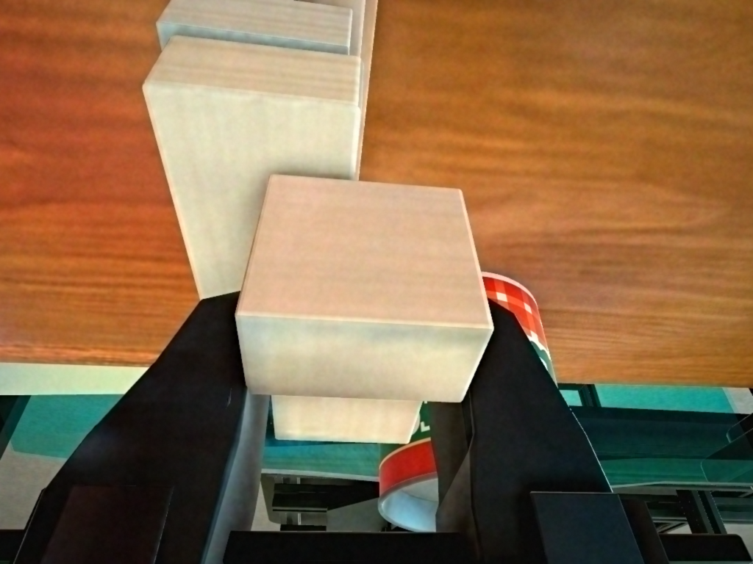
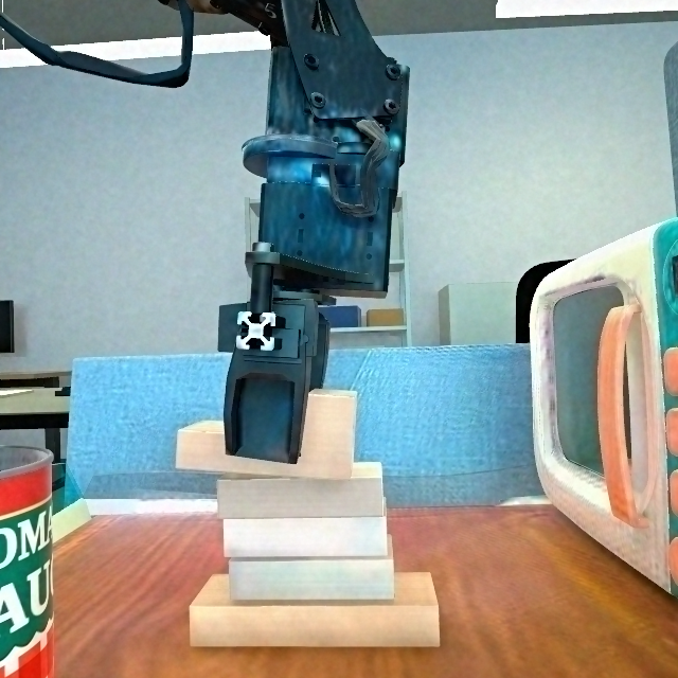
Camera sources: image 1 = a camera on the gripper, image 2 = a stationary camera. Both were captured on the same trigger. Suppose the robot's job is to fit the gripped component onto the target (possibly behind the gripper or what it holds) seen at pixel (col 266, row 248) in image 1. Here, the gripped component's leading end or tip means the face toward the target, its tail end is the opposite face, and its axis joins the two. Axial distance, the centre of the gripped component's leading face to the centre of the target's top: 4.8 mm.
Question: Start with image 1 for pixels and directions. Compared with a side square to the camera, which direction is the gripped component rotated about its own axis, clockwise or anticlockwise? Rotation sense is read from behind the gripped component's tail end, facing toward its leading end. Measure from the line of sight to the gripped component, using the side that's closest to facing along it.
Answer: clockwise
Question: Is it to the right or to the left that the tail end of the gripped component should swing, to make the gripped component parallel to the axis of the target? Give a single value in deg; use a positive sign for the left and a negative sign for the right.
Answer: 0
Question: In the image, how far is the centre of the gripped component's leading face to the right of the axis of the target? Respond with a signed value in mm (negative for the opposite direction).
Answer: +17
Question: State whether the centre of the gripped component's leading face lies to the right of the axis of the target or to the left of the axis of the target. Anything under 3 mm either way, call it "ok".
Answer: right
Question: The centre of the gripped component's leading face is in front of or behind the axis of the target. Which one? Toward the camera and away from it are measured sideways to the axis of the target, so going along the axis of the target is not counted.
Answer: behind
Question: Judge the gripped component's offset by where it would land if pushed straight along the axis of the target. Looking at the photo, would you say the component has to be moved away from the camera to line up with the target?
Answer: No
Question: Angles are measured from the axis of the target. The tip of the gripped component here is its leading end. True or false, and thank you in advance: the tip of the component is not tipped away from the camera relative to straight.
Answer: False
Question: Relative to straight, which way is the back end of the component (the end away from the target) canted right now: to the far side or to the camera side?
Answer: Camera side
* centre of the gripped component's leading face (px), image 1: (353, 308)
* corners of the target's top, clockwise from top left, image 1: (134, 80), (365, 104), (339, 342), (206, 335)
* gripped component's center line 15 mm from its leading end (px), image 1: (351, 373)
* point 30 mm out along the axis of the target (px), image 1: (237, 400)
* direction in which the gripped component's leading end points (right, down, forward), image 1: [-0.02, -0.72, 0.70]
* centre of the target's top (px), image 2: (303, 469)
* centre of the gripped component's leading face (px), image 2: (269, 466)
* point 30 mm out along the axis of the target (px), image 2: (301, 392)
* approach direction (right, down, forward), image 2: [0.03, 1.00, -0.02]
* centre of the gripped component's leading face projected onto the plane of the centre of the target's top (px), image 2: (270, 479)
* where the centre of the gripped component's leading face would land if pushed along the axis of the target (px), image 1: (353, 288)
